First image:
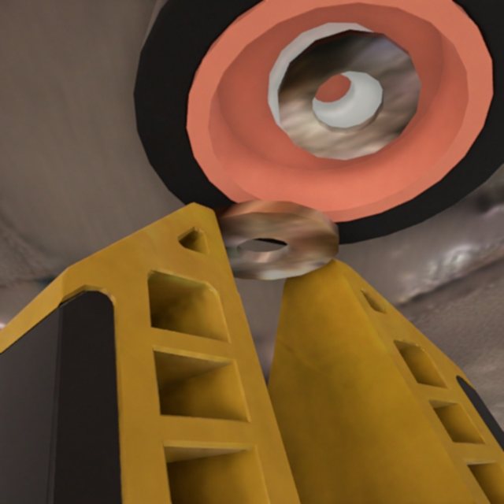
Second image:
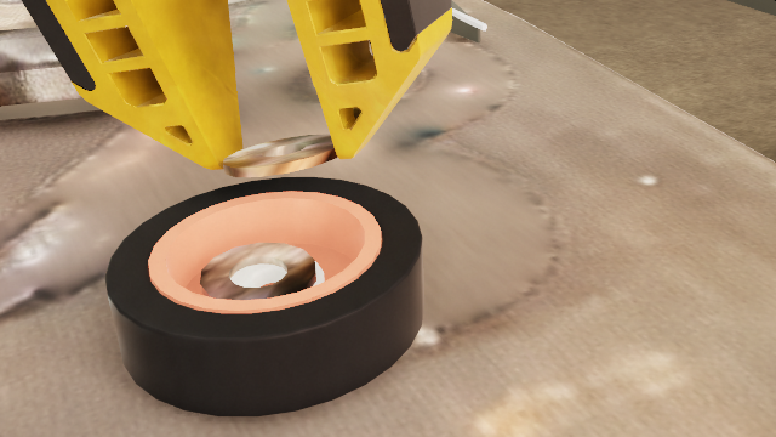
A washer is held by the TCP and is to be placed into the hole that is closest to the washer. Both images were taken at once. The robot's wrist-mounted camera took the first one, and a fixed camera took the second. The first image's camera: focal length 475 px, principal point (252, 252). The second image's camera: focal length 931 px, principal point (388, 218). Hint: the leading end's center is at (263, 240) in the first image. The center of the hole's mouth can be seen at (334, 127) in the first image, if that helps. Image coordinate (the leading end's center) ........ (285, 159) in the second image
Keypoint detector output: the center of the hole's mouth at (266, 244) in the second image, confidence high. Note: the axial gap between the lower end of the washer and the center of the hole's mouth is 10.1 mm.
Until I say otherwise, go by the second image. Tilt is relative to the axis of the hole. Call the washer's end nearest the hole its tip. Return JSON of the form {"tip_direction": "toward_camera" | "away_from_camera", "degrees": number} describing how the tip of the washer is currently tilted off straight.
{"tip_direction": "toward_camera", "degrees": 13}

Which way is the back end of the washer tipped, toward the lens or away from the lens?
Away from the lens

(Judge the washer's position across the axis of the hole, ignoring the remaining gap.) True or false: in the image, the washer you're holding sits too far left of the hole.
False

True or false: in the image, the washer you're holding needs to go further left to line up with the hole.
True

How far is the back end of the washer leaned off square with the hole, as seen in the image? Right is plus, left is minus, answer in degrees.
-5°

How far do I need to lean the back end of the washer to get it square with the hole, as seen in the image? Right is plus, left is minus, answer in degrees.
5°

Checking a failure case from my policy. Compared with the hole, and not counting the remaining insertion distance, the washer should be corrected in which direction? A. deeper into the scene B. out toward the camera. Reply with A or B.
B

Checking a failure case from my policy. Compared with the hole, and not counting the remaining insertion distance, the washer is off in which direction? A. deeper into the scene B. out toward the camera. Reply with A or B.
A
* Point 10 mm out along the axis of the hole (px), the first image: (340, 163)
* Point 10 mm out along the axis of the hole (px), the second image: (261, 205)
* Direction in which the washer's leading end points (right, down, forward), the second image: [0.17, 0.94, 0.29]
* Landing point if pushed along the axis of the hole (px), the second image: (289, 196)
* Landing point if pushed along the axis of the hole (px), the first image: (262, 204)
